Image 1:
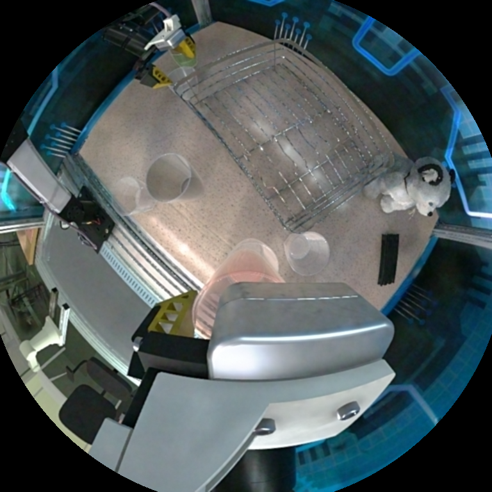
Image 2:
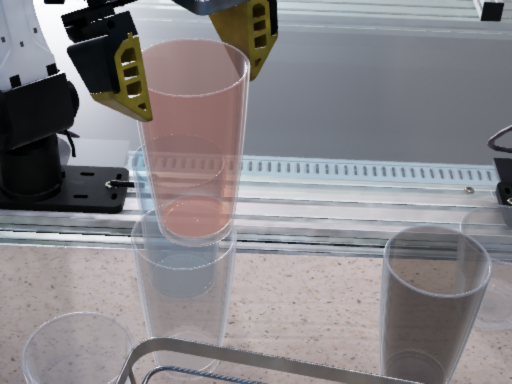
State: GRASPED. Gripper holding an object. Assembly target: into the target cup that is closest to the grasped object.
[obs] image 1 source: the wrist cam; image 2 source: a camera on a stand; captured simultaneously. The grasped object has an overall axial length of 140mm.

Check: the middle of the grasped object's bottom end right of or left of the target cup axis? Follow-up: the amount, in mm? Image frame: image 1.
9 mm left
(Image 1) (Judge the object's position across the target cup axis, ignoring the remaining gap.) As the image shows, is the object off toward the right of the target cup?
No
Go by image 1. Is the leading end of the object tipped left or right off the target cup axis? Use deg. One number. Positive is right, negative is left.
-1
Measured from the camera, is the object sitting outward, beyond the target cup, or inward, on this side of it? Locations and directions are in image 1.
Inward
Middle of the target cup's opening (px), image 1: (251, 268)
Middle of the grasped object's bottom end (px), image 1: (245, 267)
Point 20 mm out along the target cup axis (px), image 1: (252, 272)
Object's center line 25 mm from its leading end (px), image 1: (245, 273)
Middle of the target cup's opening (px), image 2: (184, 234)
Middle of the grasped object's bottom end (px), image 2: (196, 223)
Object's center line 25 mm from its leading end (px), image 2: (195, 198)
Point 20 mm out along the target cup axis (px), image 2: (183, 214)
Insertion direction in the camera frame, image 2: [-0.03, 0.79, 0.61]
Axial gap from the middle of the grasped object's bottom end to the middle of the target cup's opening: 9 mm
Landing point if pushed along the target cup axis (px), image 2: (196, 231)
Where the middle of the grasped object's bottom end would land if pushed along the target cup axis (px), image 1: (245, 266)
